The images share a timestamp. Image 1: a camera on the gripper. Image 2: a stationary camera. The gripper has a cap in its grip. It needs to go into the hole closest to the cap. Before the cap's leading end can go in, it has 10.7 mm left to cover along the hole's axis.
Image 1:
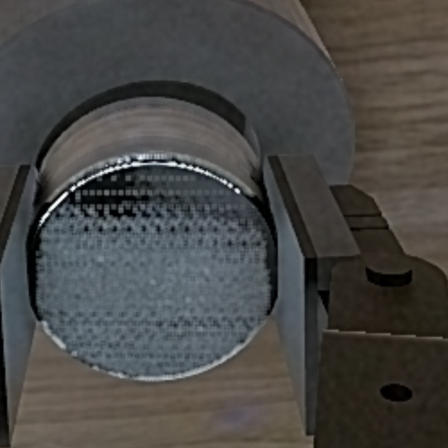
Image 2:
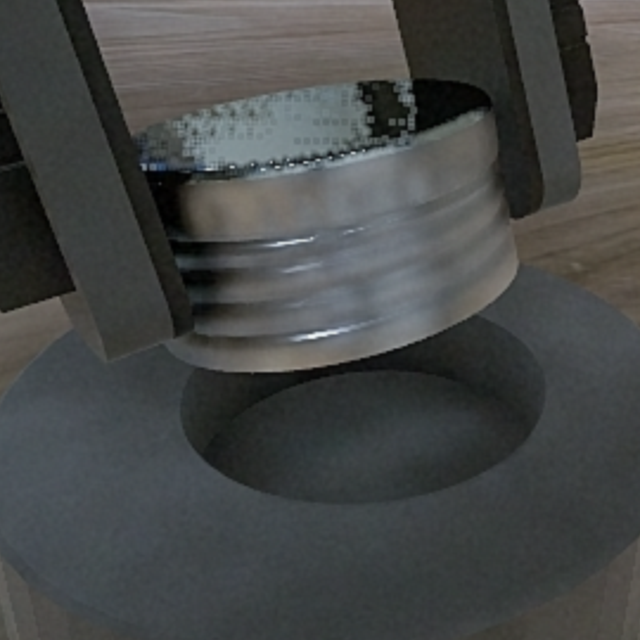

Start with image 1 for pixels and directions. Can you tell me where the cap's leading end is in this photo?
(150, 204)
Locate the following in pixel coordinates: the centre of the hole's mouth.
(148, 175)
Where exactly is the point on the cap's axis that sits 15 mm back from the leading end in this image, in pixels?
(152, 259)
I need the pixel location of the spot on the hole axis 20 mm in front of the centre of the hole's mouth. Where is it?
(168, 264)
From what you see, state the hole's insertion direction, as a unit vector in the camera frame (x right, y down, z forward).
[-0.14, -0.47, 0.87]
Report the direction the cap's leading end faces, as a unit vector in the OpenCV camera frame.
[-0.01, -0.29, 0.96]
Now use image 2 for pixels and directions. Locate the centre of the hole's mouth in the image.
(374, 384)
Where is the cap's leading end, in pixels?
(350, 287)
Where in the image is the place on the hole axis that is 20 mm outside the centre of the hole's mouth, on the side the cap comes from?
(375, 218)
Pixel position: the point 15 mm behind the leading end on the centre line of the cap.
(316, 150)
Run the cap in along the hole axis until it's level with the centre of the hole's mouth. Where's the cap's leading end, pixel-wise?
(350, 371)
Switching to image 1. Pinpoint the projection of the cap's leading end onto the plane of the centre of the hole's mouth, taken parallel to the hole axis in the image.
(140, 159)
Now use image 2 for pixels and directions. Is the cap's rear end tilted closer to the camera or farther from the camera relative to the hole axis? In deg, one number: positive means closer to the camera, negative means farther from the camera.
-8.0
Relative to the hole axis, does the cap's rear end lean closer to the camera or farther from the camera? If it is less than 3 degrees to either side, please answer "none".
farther
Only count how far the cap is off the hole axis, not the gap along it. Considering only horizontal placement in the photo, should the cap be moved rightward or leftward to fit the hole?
It should be moved rightward.
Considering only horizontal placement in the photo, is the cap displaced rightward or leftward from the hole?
It's displaced leftward.
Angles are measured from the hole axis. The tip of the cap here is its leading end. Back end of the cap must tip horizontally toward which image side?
Right
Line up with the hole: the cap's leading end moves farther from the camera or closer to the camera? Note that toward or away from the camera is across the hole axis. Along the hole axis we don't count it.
closer
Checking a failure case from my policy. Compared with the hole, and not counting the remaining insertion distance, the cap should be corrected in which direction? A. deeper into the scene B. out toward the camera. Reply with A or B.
B
